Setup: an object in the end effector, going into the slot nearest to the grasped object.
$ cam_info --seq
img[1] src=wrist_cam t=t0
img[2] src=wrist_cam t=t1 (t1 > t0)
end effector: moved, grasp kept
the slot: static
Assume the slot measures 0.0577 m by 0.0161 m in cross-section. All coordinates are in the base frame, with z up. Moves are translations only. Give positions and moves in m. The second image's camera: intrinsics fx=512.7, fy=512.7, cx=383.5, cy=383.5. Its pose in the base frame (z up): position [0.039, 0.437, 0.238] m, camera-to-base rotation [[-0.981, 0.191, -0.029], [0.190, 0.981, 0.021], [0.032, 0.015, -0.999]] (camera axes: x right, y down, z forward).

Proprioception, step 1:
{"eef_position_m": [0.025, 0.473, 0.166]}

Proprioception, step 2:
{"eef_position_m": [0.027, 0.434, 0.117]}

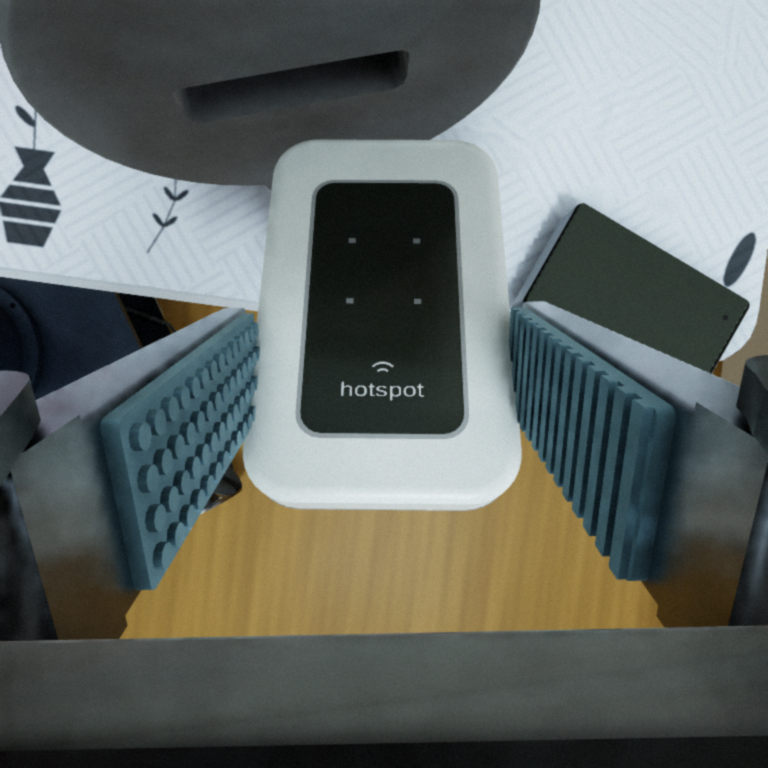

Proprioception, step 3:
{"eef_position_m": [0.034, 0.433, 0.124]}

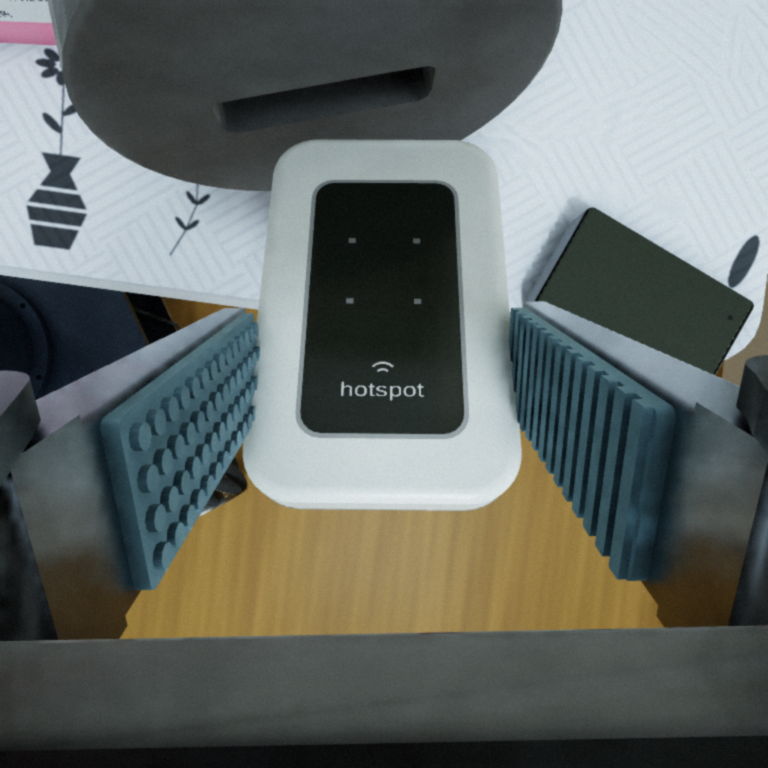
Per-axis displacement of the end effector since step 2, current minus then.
[0.007, -0.001, 0.007]

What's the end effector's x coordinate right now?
0.034

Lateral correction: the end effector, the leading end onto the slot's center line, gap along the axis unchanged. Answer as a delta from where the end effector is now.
[0.013, 0.000, 0.002]
